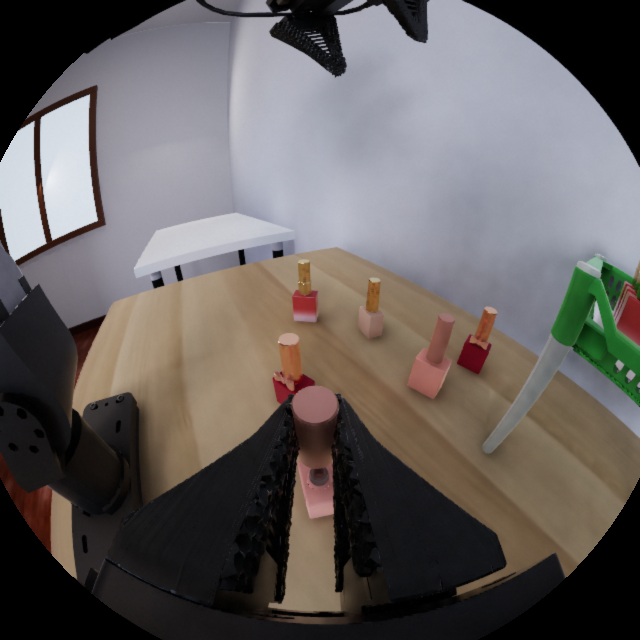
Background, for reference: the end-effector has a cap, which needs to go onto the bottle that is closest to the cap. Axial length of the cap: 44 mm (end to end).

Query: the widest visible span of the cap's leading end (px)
37 px
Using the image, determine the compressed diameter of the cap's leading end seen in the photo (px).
33 px
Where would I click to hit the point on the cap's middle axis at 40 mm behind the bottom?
(315, 409)
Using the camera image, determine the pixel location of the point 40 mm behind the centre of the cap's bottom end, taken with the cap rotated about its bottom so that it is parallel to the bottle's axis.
(313, 399)
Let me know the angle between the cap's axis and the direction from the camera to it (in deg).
20.7 degrees
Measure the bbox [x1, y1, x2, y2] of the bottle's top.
[309, 464, 328, 480]
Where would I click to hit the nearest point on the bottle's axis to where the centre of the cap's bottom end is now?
(317, 451)
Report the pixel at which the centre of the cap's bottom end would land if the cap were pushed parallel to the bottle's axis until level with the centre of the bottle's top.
(317, 473)
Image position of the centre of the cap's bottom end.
(316, 451)
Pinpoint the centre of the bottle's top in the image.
(318, 472)
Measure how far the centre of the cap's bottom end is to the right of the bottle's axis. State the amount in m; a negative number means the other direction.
-0.0008
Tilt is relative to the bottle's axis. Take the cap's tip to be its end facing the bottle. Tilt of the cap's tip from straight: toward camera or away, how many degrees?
Away, 6.4°
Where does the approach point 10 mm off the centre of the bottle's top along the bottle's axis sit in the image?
(318, 465)
